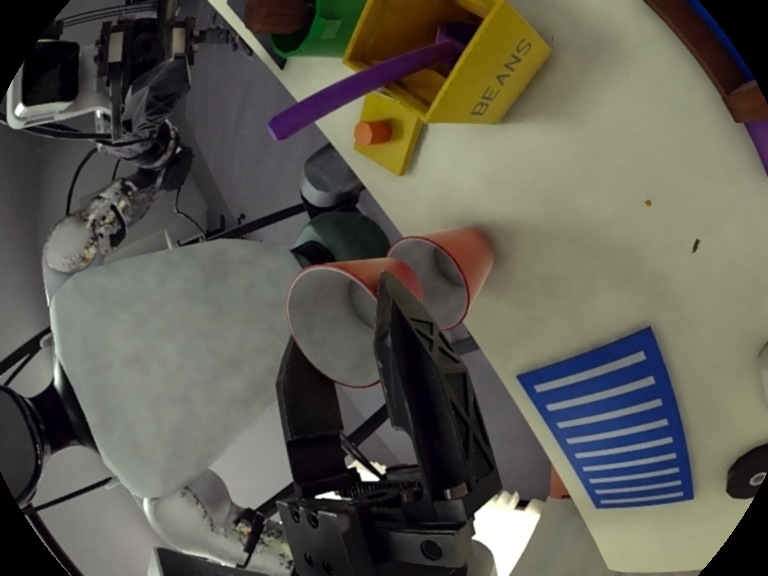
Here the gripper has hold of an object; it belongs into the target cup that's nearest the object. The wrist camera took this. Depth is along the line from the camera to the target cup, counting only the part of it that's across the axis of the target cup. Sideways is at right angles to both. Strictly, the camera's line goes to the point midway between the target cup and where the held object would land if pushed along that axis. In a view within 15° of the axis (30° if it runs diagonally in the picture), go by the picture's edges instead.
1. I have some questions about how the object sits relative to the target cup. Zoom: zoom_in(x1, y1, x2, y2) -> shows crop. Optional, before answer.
zoom_in(230, 170, 470, 410)
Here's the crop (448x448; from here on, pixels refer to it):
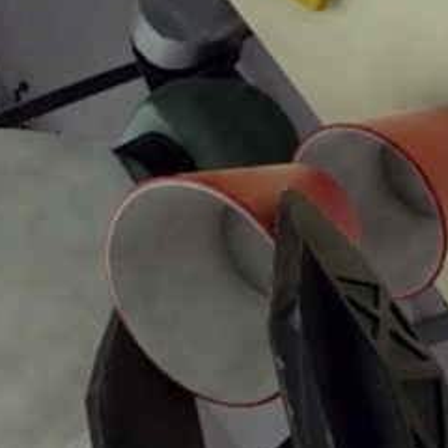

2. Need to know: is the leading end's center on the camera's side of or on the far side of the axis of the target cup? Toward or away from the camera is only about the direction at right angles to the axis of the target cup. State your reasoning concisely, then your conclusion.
Leading end at (301, 224), target cup at (361, 217)
Gap along the axis ≈ 9.6 mm
Pushed straight in, it lands at (323, 210)
Its miss has a component of 27.1 px away from the camera
Scale that way ≈ 2.36 px/mm
Offset = 27.1 / 2.36 = 11.5 mm
=> Far side

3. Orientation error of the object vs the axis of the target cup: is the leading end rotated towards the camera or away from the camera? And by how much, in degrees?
18° away

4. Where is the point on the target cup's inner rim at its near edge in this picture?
(420, 177)

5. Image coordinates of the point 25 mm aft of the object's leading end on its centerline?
(255, 257)

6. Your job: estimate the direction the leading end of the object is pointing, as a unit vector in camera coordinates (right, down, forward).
[0.47, -0.31, 0.83]

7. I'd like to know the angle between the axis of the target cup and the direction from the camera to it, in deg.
46

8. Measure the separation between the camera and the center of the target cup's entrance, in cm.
15.2 cm
